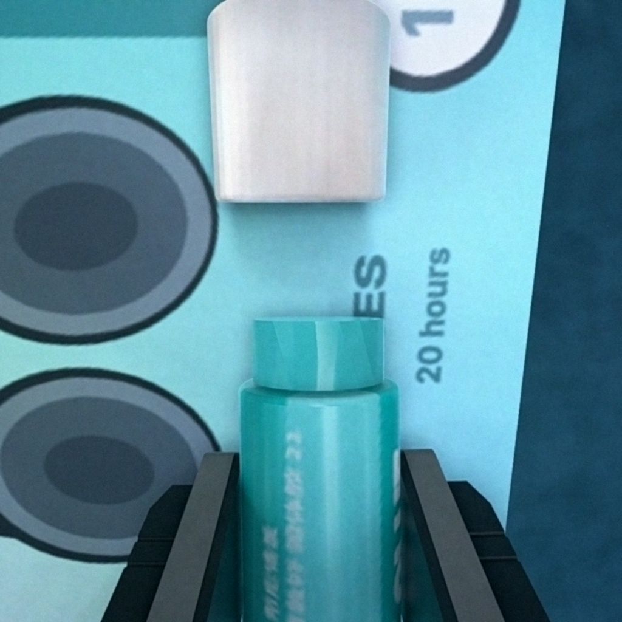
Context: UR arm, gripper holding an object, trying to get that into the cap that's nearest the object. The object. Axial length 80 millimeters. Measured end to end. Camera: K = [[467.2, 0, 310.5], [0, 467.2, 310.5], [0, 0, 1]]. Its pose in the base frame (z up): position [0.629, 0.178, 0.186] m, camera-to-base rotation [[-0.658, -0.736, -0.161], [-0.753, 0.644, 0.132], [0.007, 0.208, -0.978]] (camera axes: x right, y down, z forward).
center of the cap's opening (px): x=300, y=202
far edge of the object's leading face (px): x=316, y=315

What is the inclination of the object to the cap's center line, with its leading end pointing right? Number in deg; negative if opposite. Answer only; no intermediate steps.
-0.5
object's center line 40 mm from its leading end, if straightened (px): x=317, y=534
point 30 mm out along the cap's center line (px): x=301, y=383

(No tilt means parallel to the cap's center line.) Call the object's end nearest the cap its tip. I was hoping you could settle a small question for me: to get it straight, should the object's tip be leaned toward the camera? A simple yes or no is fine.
Yes

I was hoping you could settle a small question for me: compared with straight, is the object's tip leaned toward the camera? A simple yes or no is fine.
No

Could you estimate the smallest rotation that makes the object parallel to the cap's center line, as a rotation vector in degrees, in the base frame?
[-8, -9, 0]
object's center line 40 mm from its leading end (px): x=320, y=564
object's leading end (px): x=317, y=317

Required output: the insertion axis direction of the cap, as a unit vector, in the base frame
[0.76, -0.66, 0.02]
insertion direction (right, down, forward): [0.00, -0.97, -0.23]
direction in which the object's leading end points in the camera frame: [-0.01, -1.00, -0.03]
